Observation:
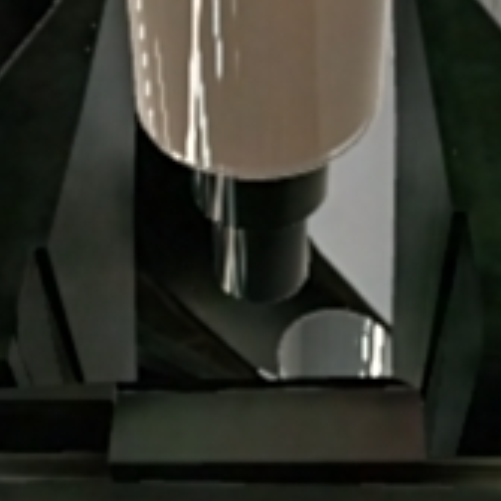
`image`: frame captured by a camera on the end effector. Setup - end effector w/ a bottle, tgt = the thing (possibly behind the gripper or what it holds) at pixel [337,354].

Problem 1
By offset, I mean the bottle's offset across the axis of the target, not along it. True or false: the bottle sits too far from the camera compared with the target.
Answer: False

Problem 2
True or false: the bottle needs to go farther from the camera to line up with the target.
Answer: True

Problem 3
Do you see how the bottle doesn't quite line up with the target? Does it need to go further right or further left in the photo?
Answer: It needs to go further right.

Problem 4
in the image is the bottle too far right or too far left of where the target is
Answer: too far left
